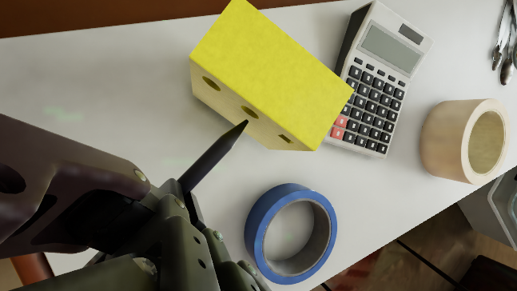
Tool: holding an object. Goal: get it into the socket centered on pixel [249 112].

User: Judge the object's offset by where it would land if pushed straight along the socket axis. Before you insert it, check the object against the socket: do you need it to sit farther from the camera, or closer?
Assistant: Closer

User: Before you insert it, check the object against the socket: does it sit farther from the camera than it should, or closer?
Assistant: Farther

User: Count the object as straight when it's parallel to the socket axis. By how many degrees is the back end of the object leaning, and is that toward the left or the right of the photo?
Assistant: 9°, toward the left.

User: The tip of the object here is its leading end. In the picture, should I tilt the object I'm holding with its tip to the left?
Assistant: Yes

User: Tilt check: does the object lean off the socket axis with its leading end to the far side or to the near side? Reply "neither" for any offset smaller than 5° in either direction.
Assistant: Far side

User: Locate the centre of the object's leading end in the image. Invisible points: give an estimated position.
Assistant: (247, 120)

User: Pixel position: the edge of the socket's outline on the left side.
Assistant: (240, 105)

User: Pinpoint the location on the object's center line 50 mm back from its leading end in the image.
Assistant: (188, 180)

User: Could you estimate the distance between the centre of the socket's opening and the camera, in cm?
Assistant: 13.4 cm

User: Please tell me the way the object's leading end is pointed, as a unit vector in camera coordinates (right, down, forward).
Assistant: [0.66, -0.70, 0.27]

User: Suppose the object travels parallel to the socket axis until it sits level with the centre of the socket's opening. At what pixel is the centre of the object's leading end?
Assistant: (249, 117)
